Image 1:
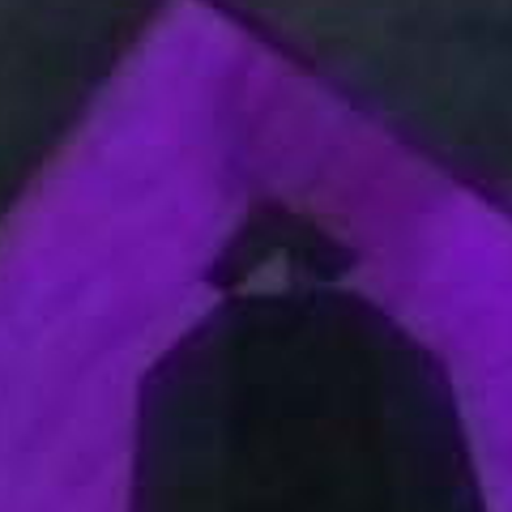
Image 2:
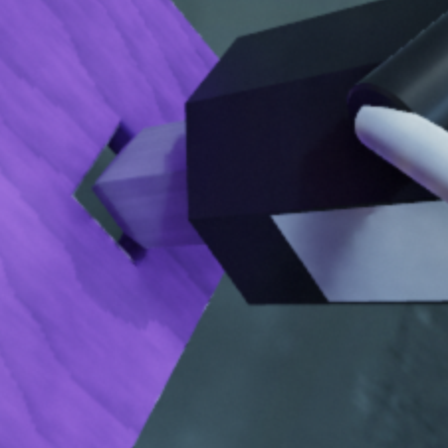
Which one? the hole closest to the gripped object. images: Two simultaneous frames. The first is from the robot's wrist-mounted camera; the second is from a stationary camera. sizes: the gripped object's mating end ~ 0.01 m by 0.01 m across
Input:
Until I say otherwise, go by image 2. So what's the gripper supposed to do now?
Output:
Roll the gripped object 6° anticlockwise, as seen from its back end. Shift the gripped object 1.9 mm further from the camera. Then slide it straight in.
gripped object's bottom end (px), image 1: (282, 288)
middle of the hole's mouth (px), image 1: (280, 267)
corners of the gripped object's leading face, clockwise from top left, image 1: (225, 290), (280, 237), (339, 286), (283, 337)
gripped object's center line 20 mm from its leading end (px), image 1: (292, 397)
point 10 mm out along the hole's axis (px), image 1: (284, 319)
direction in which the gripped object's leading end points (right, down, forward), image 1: [-0.11, -0.43, 0.90]
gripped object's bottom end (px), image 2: (122, 190)
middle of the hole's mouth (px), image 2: (129, 190)
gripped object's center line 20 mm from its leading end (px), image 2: (247, 174)
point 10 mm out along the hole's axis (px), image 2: (185, 183)
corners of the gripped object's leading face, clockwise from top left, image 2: (122, 141), (158, 192), (123, 240), (84, 187)
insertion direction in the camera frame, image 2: [-0.63, 0.22, 0.74]
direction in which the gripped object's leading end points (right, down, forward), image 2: [-0.66, 0.22, 0.72]
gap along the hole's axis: 1.1 mm
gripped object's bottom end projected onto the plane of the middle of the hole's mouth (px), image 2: (116, 191)
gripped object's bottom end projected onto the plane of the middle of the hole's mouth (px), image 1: (281, 283)
